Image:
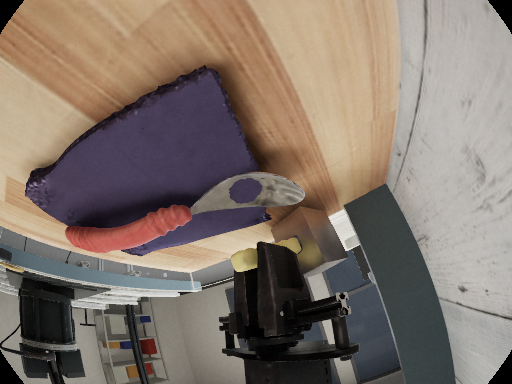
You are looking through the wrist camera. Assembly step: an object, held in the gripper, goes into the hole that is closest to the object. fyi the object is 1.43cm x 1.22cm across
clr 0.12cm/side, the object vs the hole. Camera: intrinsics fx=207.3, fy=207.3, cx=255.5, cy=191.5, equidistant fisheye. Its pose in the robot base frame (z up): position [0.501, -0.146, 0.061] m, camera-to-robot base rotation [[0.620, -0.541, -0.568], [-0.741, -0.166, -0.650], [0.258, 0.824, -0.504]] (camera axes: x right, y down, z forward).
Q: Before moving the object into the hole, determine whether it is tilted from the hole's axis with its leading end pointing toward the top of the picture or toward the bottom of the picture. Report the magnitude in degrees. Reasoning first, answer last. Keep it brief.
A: Leading end at [293, 247]
50 mm back along its center line: [242, 260]
If it were straight, that would be at [240, 248]
The difference has a component of 11.6 px toward the bottom of the picture
At about 1.71 px/mm, that's 11.6 / 1.71 = 6.8 mm
Its back end leans asin(6.8 / 50) = 8° that way, so its leading end points toward the top of the picture
Answer: up, 8°
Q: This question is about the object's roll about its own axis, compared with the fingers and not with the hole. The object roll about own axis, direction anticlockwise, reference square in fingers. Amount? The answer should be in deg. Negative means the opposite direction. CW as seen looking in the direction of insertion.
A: +4
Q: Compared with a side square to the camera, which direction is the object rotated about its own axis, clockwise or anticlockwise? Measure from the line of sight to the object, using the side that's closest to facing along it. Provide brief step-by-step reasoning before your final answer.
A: Across its leading end, its midline runs from [290, 240] to [297, 253]
Square to the camera, that would run from [292, 239] to [295, 254]
So it's rolled about 13° anticlockwise
Answer: anticlockwise
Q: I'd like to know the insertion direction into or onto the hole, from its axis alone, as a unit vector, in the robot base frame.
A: [0.00, -1.00, 0.00]
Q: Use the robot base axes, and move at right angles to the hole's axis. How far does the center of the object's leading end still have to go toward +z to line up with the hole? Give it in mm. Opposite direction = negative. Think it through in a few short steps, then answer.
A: Move toward the bottom of the picture ≈ 0.0 mm, along [-0.36, 0.00, 0.93]
Move away from the viewer ≈ 2.4 mm, along [-0.93, 0.00, -0.36]
z: 0.0 × 0.93 + 2.4 × -0.36 = -0.9 mm
Answer: -0.9
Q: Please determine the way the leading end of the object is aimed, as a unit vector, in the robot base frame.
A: [0.03, -0.99, -0.13]
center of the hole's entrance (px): [292, 247]
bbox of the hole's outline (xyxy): [283, 235, 302, 258]
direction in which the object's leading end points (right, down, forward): [0.72, 0.04, 0.69]
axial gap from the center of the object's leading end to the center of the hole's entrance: 1.7 mm
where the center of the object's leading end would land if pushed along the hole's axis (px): [295, 246]
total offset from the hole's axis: 2.4 mm
